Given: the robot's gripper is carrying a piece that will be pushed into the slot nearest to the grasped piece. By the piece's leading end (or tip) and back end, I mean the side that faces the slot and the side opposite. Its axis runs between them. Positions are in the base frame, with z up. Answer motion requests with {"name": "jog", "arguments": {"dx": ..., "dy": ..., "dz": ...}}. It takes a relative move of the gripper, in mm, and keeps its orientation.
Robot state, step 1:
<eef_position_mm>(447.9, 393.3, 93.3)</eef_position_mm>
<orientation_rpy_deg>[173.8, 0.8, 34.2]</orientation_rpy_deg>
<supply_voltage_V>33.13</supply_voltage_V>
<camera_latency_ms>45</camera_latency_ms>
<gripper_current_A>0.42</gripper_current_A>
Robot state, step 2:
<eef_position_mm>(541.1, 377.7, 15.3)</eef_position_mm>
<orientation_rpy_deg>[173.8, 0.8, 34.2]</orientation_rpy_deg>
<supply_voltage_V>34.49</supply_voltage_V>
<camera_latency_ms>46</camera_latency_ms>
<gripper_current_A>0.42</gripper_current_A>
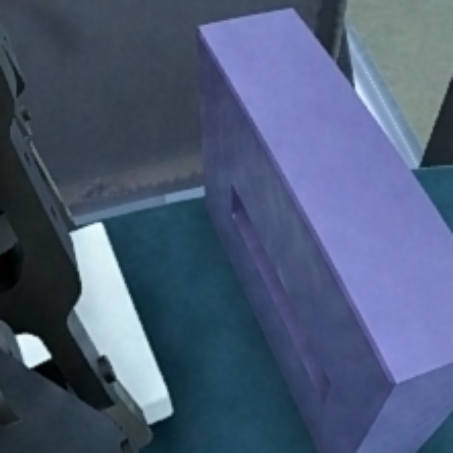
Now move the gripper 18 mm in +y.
{"name": "jog", "arguments": {"dx": 0.0, "dy": 18.0, "dz": 0.0}}
